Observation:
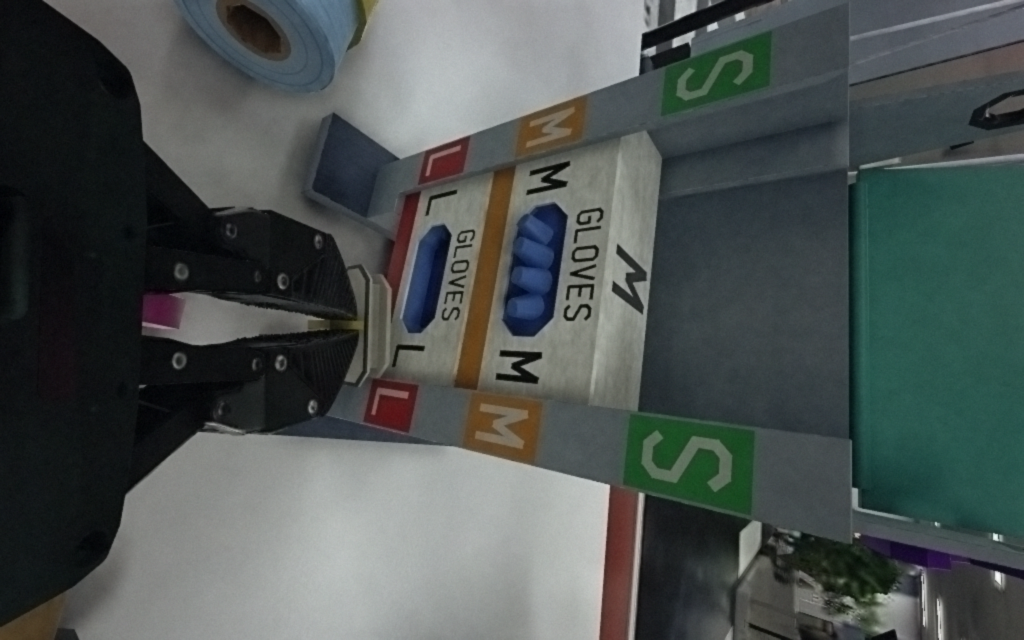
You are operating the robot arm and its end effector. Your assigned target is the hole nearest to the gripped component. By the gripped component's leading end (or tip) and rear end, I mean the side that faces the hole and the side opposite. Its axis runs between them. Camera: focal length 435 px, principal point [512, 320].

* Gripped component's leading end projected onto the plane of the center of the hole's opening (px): [393, 331]
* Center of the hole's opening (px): [425, 277]
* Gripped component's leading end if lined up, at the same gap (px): [408, 269]

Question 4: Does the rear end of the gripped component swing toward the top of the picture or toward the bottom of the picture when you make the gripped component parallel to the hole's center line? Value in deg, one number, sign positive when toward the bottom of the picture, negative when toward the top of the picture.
-13

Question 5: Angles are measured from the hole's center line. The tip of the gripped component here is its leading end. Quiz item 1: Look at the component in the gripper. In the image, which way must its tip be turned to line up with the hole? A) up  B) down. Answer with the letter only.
B
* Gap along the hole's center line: 0.011 m

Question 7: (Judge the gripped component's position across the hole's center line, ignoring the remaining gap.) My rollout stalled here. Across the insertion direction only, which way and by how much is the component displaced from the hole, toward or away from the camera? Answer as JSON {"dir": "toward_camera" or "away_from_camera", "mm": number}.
{"dir": "away_from_camera", "mm": 8}
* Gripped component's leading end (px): [375, 326]
